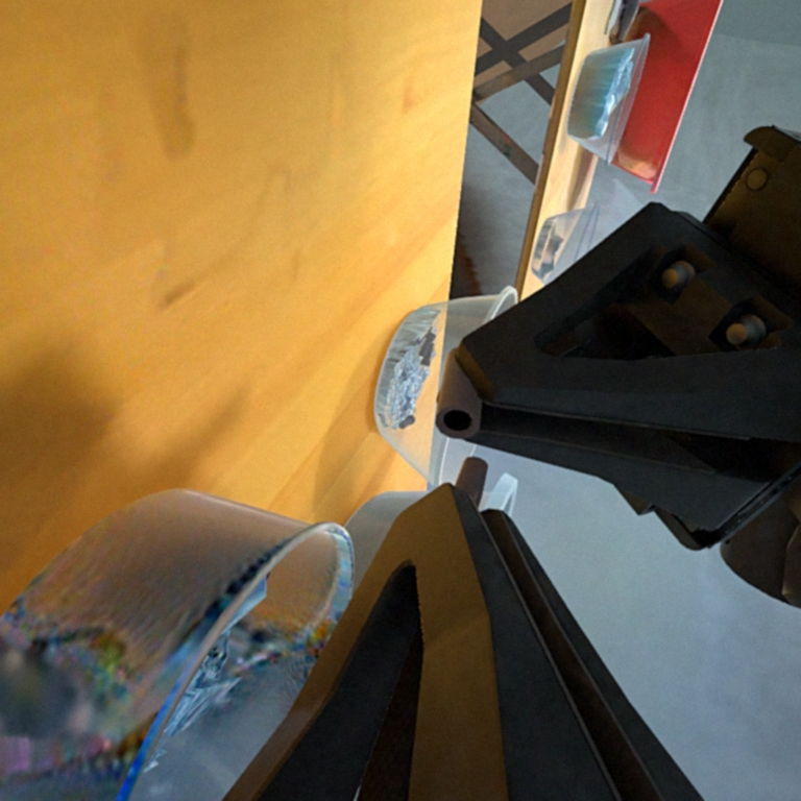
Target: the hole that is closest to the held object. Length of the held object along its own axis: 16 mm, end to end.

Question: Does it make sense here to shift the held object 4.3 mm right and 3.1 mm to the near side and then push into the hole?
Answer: No. That move goes the wrong way. Tilt the held object's back end 8 degrees right and 8 degrees to the near side, pivoting on its leading end. Shift the held object 4.3 mm left and 3.1 mm to the near side. Then guide it straight in.

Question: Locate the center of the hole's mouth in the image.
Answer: (457, 422)

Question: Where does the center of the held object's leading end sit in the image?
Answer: (476, 464)

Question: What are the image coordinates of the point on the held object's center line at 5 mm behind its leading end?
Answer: (469, 486)

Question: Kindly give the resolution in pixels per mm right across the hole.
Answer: 5.4

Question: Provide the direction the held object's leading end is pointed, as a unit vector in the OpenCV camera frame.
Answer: [0.31, -0.70, 0.64]

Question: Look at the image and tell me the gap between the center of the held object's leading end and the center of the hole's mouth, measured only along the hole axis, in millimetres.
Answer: 7.2

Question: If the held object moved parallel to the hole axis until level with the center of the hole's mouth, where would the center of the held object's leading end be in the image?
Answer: (478, 437)
